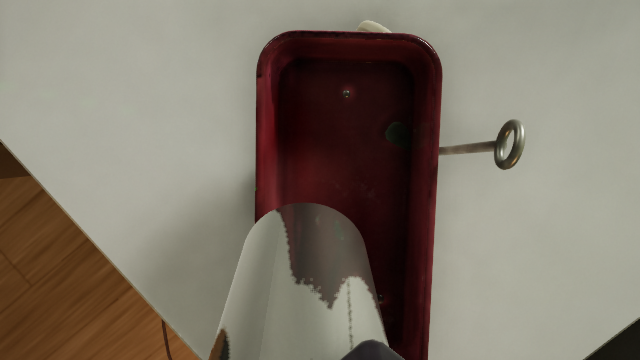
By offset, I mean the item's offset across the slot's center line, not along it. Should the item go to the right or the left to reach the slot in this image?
The right

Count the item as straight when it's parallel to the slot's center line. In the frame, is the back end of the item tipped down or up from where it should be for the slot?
down

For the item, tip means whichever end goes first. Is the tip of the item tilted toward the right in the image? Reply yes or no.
no

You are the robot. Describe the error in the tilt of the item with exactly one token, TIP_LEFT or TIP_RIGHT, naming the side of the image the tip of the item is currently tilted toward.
TIP_LEFT

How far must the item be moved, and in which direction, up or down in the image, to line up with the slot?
7.7 mm up
